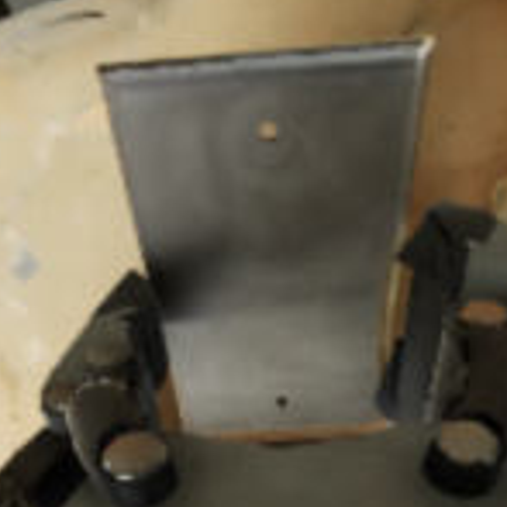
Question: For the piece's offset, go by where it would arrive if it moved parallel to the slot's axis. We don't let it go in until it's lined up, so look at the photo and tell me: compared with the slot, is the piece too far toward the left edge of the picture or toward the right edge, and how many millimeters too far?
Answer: Toward the right edge, 2.8 mm
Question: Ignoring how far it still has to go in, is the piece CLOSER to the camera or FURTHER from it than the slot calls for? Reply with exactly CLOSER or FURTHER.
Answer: FURTHER
